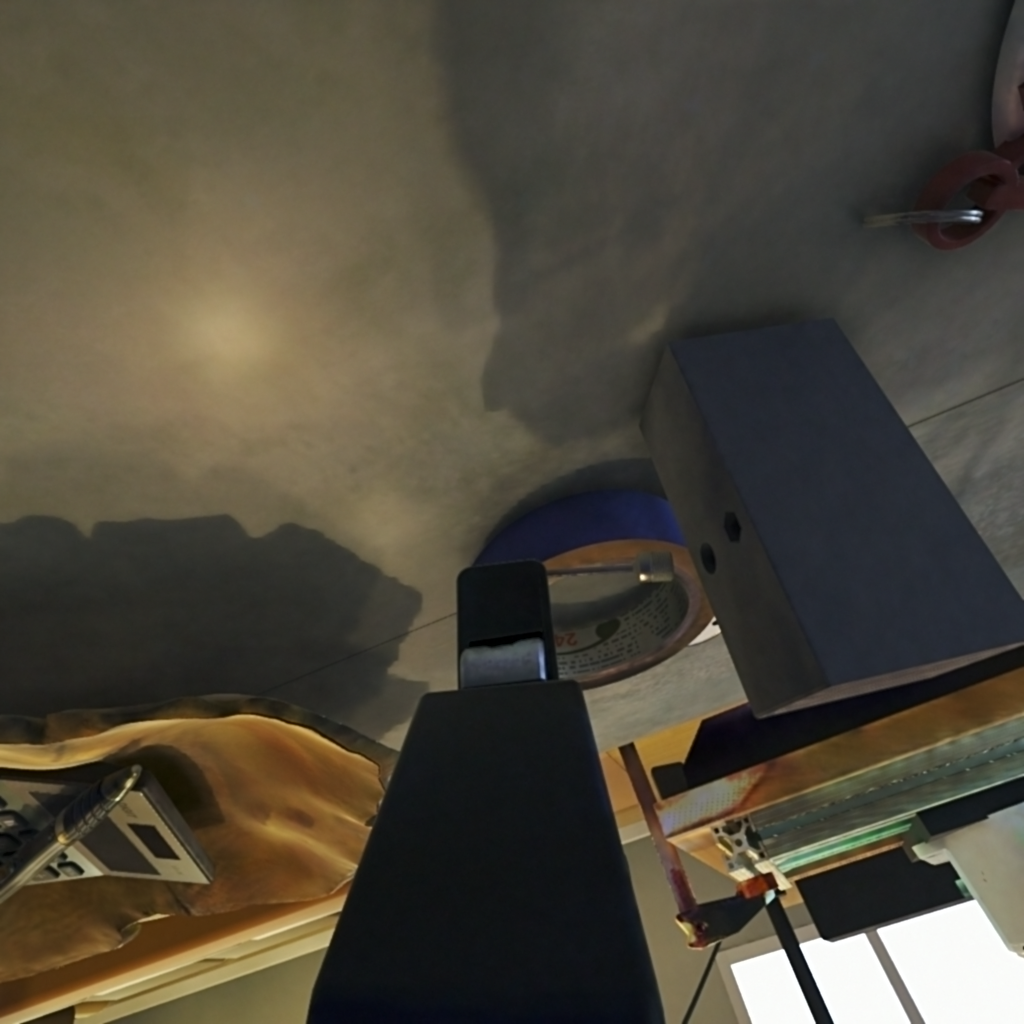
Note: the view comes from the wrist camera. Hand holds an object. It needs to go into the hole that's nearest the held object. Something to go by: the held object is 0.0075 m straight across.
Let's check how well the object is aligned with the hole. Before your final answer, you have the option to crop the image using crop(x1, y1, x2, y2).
crop(550, 420, 790, 660)
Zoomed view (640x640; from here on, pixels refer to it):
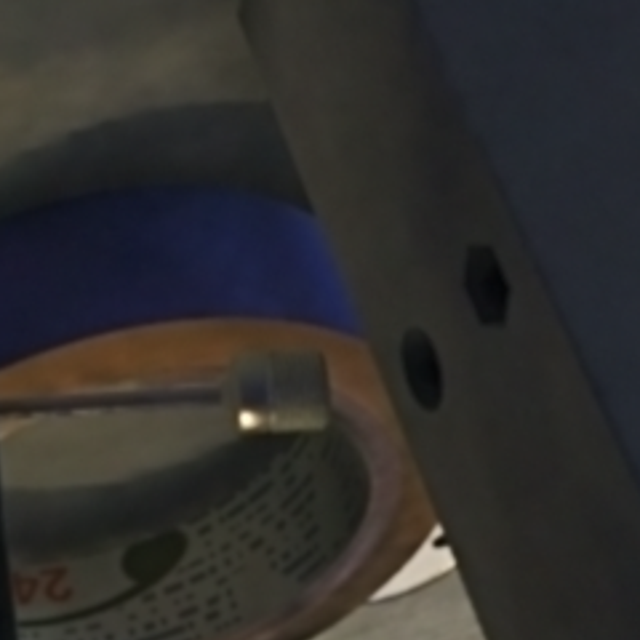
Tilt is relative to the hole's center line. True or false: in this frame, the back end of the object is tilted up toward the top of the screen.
True
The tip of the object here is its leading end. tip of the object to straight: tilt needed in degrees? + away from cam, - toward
+11°
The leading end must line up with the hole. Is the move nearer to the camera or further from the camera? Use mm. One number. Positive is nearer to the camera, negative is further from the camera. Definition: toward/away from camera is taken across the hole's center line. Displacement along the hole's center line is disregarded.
-5
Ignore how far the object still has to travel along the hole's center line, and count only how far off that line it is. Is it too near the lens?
Yes
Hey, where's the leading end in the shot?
(323, 388)
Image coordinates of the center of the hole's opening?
(421, 368)
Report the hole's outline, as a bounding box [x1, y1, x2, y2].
[400, 325, 443, 411]
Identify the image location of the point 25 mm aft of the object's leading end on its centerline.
(51, 406)
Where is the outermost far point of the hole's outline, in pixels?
(403, 372)
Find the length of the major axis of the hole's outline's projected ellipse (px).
88 px
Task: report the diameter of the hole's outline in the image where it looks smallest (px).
38 px
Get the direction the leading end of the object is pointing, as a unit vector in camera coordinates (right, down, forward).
[0.99, -0.08, -0.09]
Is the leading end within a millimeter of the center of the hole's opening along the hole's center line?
No
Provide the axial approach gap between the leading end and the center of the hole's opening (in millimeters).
12 mm
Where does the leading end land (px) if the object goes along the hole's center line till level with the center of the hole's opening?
(446, 363)
